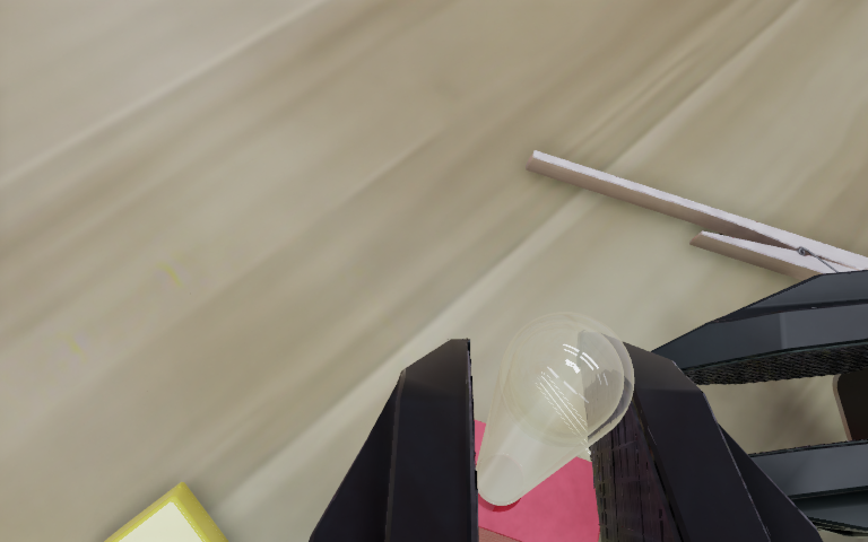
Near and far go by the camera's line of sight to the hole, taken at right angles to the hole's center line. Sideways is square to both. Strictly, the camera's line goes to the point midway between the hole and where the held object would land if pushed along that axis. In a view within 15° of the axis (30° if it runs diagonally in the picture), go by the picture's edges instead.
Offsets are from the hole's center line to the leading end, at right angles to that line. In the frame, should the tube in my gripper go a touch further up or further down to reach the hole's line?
down

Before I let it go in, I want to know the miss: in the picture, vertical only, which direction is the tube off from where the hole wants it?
Up

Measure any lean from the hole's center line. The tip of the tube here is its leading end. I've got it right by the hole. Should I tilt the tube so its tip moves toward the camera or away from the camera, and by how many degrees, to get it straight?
Tip toward the camera, 14°

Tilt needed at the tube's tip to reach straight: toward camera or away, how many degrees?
Toward, 14°
